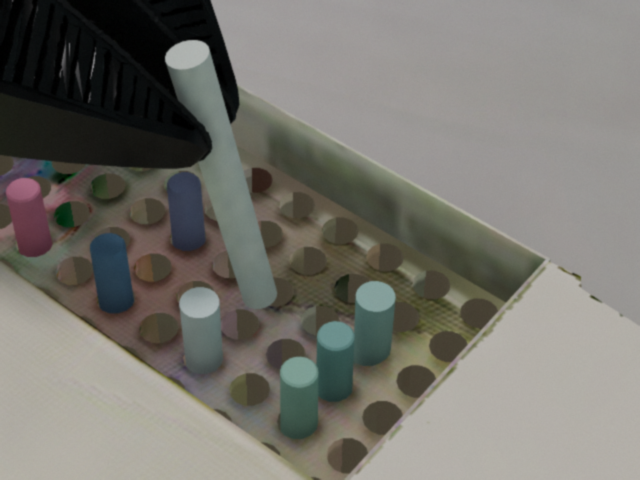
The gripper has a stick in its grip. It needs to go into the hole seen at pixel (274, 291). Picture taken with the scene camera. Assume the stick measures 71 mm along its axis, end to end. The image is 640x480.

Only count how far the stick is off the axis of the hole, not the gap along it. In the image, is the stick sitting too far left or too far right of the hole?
Left

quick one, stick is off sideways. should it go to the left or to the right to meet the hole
to the right

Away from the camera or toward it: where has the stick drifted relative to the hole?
Toward it

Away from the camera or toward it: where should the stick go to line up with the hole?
Away from it

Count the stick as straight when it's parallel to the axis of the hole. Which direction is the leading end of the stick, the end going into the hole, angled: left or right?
right

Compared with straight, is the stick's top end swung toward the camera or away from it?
The top end is swung away from the camera.

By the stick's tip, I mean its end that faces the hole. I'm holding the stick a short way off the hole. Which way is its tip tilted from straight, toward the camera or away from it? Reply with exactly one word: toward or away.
toward

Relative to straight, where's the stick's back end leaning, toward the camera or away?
It's leaning away from the camera.
